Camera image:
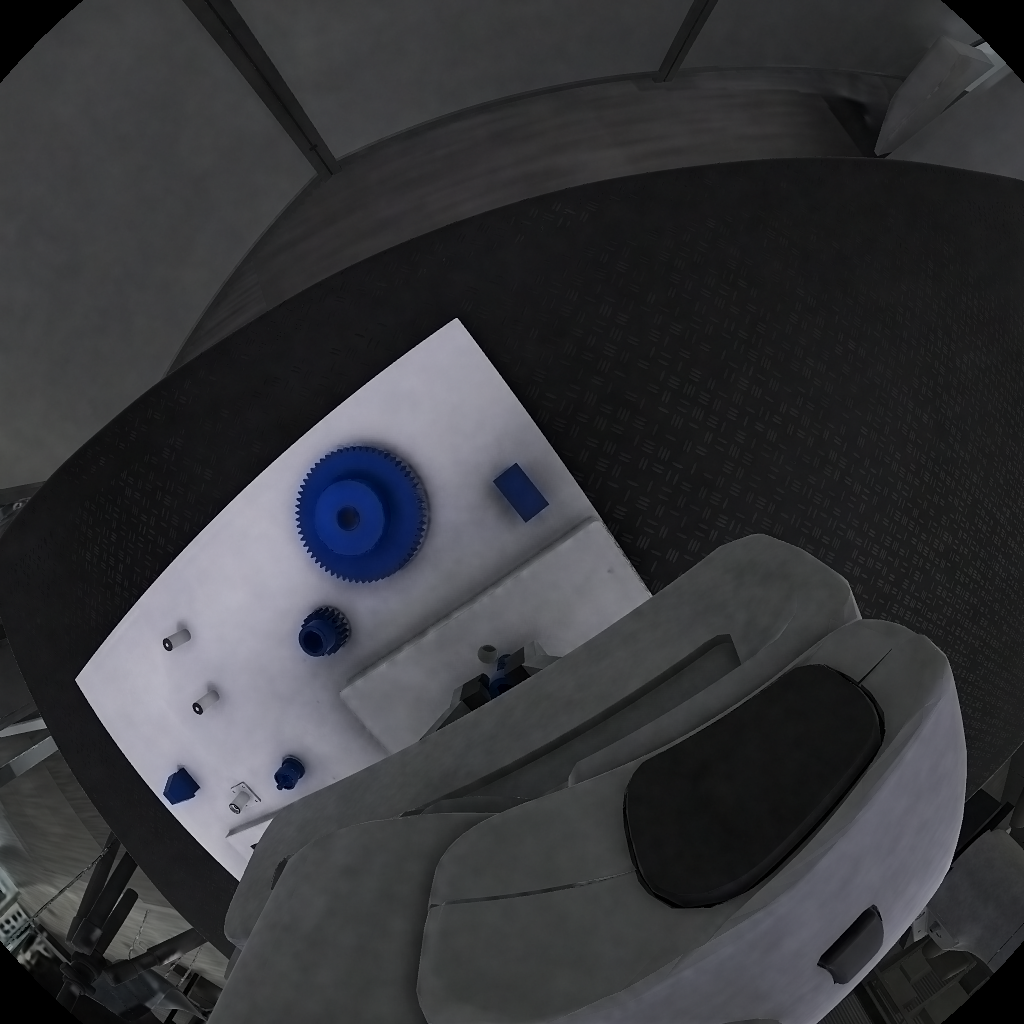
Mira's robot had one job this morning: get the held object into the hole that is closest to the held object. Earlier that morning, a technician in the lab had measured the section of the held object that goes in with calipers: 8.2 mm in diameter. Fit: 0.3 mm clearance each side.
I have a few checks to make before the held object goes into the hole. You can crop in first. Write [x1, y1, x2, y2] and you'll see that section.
[470, 610, 570, 710]
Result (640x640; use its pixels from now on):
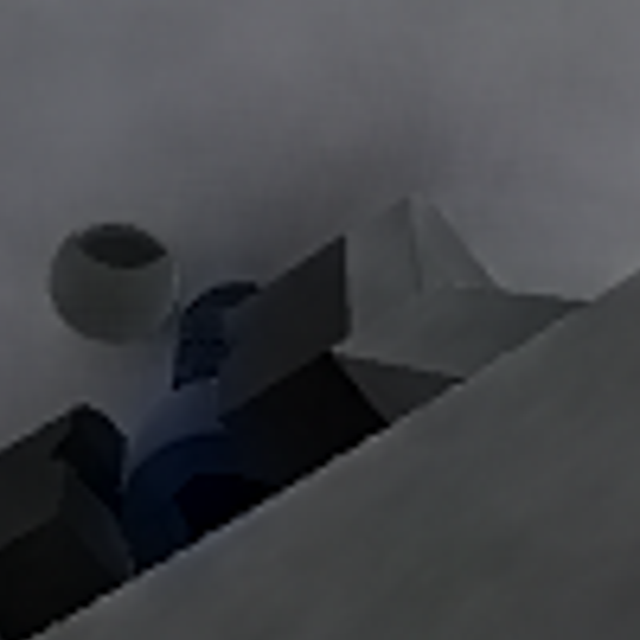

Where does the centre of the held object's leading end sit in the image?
[237, 332]

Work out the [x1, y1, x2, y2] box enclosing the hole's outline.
[49, 225, 177, 341]

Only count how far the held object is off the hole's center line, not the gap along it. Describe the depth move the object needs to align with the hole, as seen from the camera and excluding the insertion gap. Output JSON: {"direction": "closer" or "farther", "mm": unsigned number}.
{"direction": "closer", "mm": 1.6}

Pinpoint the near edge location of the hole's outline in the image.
[119, 226]

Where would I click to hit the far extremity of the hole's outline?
[107, 341]

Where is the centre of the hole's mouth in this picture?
[113, 284]

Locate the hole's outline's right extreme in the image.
[177, 291]

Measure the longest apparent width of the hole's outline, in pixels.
128

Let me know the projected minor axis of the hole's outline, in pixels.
115

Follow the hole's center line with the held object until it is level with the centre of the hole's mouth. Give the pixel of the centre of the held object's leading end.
[238, 318]

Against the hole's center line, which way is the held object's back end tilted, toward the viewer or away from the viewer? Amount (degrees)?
1° away

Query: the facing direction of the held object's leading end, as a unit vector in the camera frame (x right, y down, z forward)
[0.02, -0.11, 0.99]
